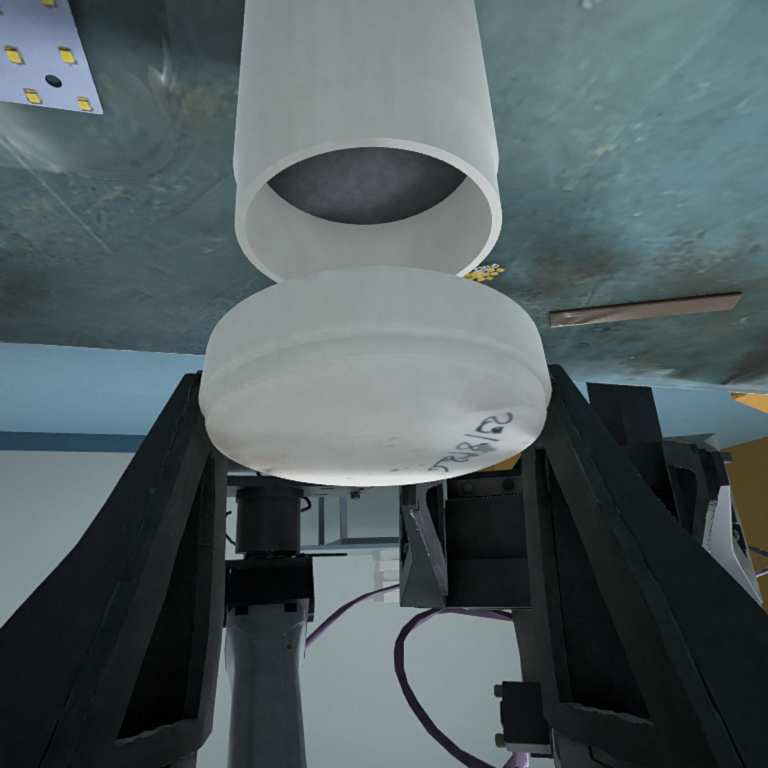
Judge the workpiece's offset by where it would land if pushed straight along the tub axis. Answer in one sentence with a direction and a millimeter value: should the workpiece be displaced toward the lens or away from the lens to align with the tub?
It should be displaced 4.6 mm toward the lens.
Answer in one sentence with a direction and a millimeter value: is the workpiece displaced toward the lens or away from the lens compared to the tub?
It is displaced 4.6 mm away from the lens.
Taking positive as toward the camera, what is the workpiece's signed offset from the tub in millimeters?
-4.6 mm
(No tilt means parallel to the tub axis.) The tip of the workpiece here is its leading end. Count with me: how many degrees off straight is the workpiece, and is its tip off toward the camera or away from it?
6 degrees, away from the camera.
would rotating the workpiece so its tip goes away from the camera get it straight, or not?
no
